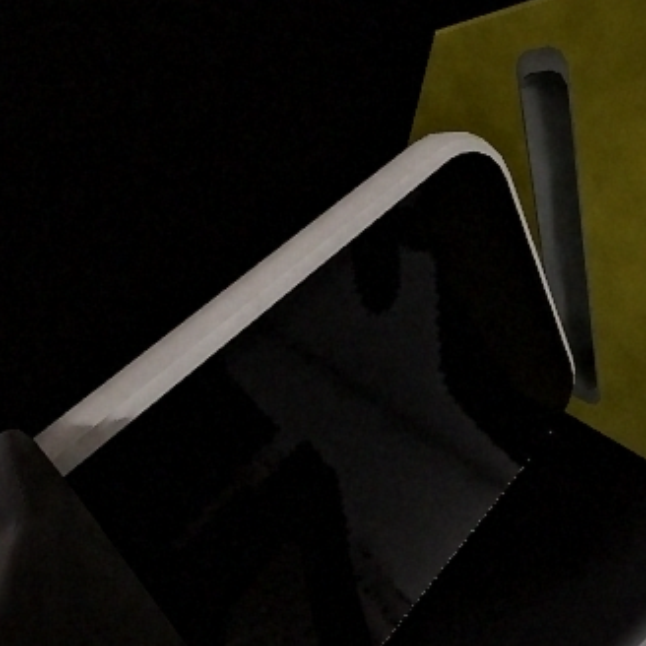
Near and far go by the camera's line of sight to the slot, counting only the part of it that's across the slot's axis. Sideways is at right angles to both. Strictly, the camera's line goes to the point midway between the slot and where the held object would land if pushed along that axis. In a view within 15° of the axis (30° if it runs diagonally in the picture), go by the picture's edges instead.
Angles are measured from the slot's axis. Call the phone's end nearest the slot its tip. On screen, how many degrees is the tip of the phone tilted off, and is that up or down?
13°, up
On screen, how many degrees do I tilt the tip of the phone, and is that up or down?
13°, down
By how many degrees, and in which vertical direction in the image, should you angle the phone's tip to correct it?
13° down
